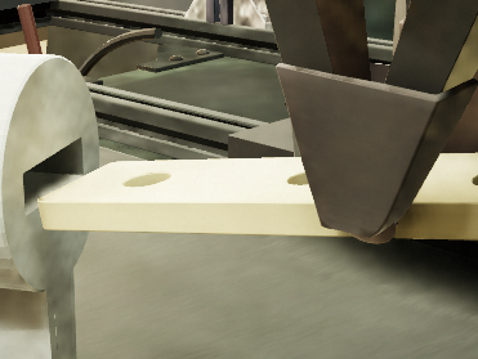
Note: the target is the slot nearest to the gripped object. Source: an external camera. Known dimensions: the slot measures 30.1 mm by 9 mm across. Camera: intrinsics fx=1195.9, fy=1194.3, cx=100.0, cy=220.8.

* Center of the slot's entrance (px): [54, 174]
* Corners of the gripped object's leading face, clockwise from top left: [33, 200], [108, 162], [113, 189], [39, 230]
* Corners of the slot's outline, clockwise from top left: [22, 173], [81, 136], [83, 175], [25, 216]
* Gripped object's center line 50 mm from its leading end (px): [283, 195]
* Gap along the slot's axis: 4.8 mm
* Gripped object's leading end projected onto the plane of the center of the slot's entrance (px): [54, 193]
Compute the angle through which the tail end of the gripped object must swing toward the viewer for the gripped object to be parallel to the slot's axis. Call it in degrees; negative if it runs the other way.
-15.5
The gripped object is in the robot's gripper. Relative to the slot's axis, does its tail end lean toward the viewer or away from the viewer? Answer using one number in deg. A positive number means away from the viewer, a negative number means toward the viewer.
-15.5
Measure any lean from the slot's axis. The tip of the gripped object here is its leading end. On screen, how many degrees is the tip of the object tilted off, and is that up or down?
3.5°, down
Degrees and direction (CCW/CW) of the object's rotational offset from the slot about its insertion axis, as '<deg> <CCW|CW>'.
2.0 CCW
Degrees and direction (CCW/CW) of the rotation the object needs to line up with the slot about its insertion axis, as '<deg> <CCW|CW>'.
2.0 CW
